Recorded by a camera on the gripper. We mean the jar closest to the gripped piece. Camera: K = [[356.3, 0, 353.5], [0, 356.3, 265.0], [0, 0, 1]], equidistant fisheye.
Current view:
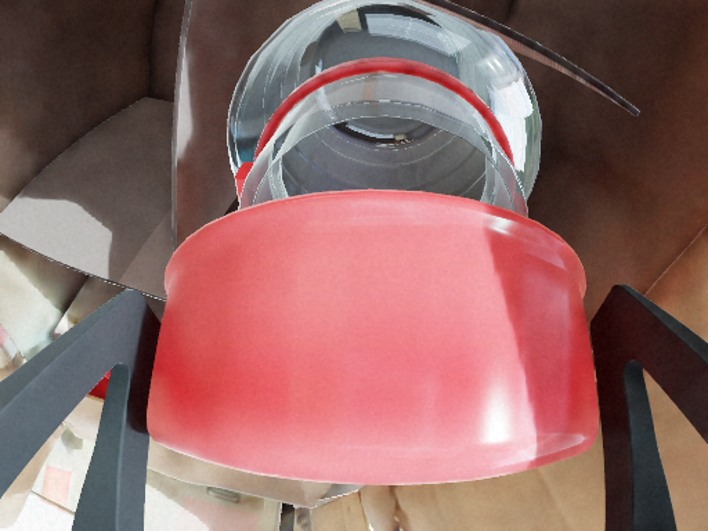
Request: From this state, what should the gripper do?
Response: Swing the gripped piece's back end 20° closer to the camera, pivoting on its leading end. Then guide it straight on.

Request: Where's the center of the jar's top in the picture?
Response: (382, 249)

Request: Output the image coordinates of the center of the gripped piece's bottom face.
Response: (374, 319)

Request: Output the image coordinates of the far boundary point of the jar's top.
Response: (378, 337)

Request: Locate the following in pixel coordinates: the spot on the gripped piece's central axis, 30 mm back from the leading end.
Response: (372, 431)

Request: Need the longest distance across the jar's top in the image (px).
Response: 291 px

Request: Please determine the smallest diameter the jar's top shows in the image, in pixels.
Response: 234 px

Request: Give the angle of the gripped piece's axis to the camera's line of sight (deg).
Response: 71°

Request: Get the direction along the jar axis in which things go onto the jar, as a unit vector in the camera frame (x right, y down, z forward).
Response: [0.08, -0.67, 0.74]

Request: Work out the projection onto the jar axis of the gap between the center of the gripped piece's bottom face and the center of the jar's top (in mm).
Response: 29.4 mm

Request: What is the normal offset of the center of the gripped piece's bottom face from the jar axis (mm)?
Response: 1.5 mm
